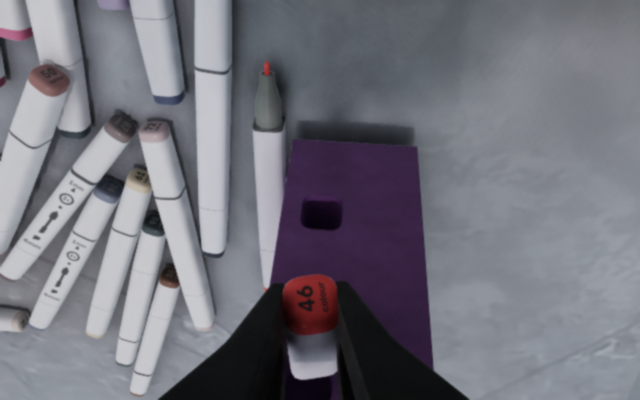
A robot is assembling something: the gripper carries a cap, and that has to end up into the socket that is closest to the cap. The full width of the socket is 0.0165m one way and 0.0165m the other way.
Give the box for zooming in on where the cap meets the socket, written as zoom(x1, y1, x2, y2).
zoom(270, 240, 420, 390)
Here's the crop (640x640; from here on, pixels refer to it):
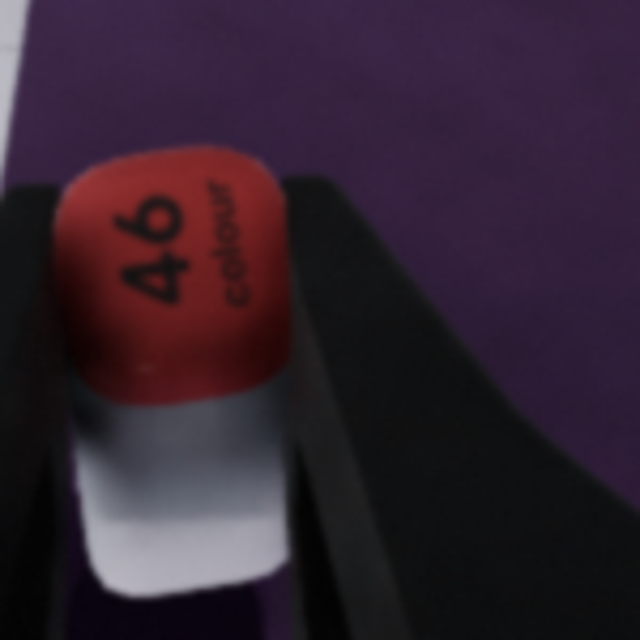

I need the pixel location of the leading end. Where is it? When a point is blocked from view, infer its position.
(184, 482)

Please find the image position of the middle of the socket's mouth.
(157, 584)

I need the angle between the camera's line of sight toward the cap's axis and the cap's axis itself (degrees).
18 degrees

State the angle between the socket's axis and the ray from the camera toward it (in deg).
16 degrees

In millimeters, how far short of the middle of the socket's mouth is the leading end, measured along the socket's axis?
14 mm

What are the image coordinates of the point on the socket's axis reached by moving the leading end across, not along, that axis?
(154, 521)

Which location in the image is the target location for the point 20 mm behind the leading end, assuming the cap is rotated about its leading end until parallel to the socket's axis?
(183, 369)

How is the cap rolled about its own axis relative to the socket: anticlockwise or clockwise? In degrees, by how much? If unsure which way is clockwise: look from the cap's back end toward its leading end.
anticlockwise, 13 degrees

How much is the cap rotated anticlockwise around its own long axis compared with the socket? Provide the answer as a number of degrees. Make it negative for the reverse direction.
+13

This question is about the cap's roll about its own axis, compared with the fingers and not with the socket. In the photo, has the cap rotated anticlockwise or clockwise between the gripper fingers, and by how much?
It has rotated 7° anticlockwise between the fingers.

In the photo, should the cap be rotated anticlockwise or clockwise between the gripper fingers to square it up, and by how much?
It should be rotated 7° clockwise between the fingers.

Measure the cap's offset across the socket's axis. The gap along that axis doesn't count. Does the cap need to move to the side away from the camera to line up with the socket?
No

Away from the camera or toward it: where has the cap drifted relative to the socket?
Away from it

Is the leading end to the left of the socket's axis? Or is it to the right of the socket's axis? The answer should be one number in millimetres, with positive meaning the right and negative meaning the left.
+2

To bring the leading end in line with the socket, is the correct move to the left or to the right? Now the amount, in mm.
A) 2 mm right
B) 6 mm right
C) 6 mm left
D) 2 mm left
D

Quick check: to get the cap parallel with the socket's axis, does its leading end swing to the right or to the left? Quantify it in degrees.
left, 1 degree

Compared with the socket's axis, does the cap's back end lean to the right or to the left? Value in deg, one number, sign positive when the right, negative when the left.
-1
